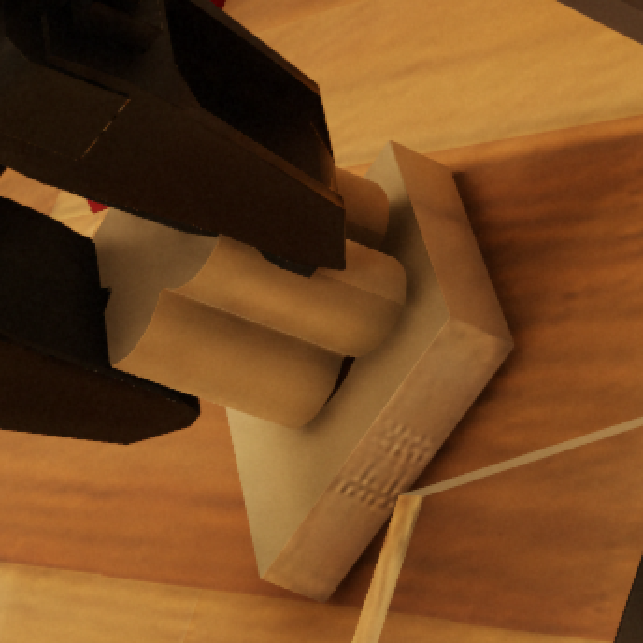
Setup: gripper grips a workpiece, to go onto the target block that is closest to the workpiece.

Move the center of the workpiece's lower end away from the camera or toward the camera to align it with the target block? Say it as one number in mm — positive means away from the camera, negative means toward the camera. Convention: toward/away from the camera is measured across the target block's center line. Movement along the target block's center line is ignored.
1.8
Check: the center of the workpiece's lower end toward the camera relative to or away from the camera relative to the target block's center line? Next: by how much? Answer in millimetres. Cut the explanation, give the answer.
Toward, 1.8 mm
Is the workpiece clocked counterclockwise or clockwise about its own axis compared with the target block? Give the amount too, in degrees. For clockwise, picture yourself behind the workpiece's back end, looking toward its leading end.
Clockwise, 11°
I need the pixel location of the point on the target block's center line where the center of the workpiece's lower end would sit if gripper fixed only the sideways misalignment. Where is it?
(311,346)
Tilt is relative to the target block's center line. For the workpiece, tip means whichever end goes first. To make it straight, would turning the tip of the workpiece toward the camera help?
Yes
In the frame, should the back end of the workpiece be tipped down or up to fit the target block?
up
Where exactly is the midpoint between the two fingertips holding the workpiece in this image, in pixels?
(251,281)
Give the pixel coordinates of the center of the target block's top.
(326,352)
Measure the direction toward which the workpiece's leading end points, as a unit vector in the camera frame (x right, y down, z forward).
[0.77, 0.32, 0.55]
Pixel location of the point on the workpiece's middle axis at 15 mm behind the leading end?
(233,267)
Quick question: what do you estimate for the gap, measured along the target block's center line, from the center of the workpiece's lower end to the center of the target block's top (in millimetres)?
2.2 mm
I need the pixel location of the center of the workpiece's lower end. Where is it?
(335,306)
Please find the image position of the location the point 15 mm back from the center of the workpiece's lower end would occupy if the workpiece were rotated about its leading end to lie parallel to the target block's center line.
(229,259)
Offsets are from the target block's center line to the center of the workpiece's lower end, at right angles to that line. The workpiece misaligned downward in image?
No
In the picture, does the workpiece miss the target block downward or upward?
It misses upward in the picture.
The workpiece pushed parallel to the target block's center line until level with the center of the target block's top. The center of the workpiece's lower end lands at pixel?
(350,312)
